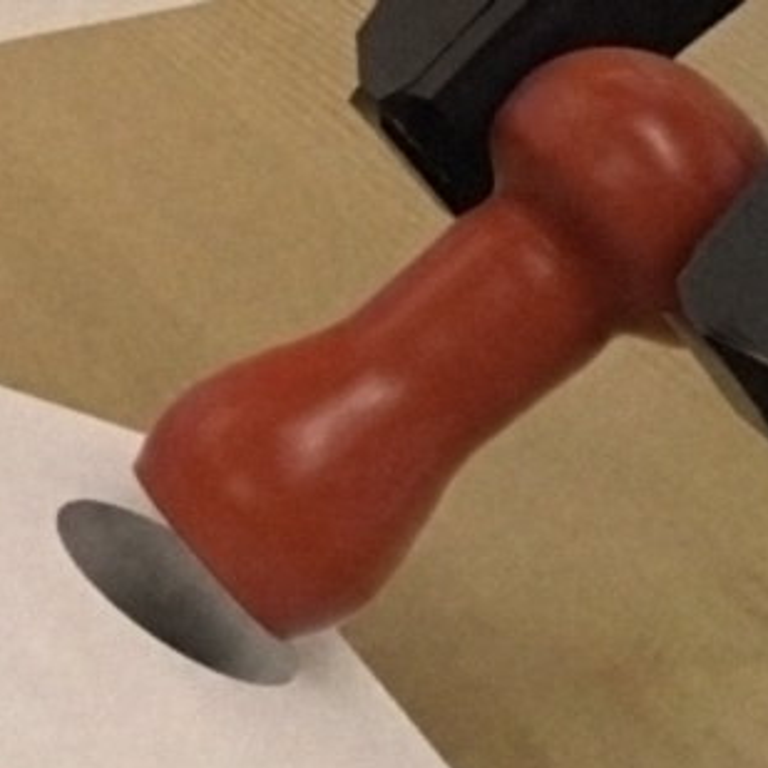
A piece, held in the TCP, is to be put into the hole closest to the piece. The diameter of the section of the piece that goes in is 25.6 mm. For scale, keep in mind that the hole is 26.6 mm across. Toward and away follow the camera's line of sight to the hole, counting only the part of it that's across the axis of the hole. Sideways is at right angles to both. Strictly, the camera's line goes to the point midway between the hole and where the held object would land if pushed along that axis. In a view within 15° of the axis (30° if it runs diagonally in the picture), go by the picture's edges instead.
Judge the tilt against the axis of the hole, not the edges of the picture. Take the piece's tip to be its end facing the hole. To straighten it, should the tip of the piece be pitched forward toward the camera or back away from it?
The tip should be pitched back away from the camera.
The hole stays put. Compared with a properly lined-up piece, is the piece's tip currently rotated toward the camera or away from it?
The tip is rotated 14° toward the camera.
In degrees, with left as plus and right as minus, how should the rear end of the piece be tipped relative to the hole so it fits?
+14°
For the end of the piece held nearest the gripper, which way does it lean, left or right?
right
